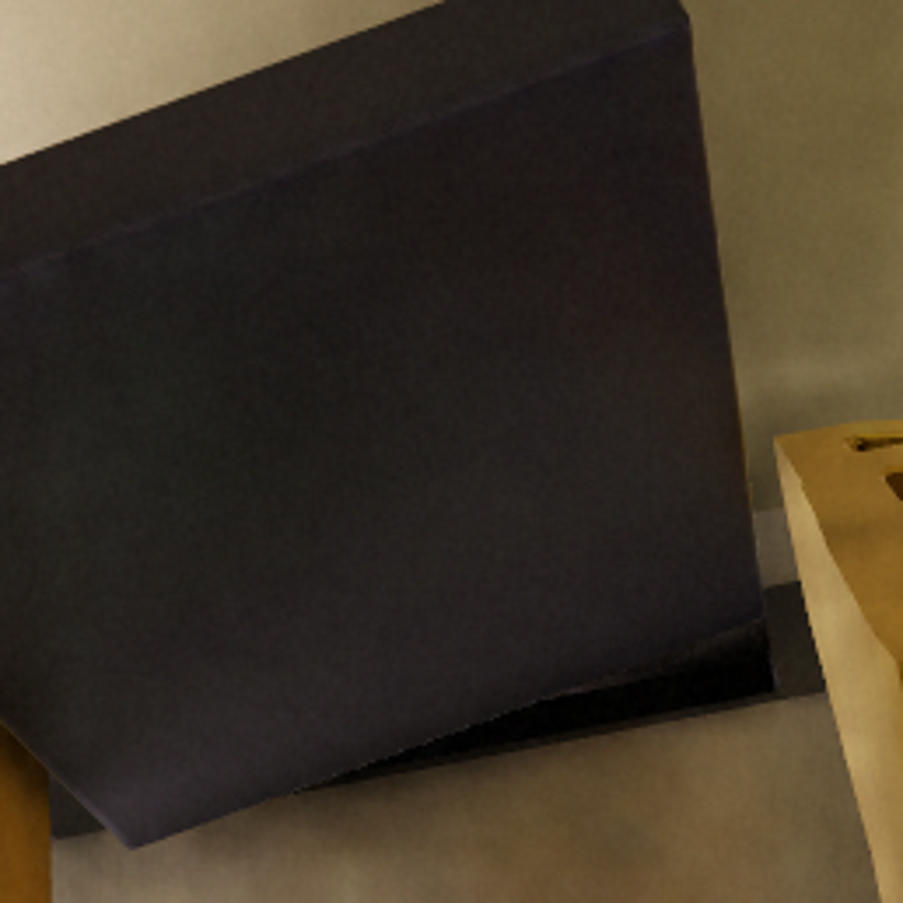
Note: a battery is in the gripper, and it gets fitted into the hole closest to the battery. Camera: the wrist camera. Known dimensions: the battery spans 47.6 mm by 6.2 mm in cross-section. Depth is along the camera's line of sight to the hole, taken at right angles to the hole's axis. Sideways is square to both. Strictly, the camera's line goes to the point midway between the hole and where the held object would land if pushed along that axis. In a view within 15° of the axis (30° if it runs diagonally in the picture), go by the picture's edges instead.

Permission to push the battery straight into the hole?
Not yet. Twist the battery 10° clockwise, as seen from its rear end. Then guide it straight in.

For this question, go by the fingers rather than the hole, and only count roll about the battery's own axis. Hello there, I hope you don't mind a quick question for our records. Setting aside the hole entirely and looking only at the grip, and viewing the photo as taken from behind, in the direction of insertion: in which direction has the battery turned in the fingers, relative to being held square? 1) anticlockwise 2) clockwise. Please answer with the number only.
1

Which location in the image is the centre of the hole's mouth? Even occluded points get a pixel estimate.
(435, 709)

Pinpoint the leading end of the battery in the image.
(435, 697)

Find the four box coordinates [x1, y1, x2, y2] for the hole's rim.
[108, 597, 781, 819]

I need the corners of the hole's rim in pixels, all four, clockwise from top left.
(108, 726), (759, 597), (781, 690), (114, 819)

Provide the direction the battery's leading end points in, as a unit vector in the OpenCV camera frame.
[0.19, 0.51, 0.84]

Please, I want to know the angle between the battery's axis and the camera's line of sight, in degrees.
22

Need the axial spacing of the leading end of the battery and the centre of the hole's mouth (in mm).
2.9

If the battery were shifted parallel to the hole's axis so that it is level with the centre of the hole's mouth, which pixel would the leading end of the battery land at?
(442, 711)
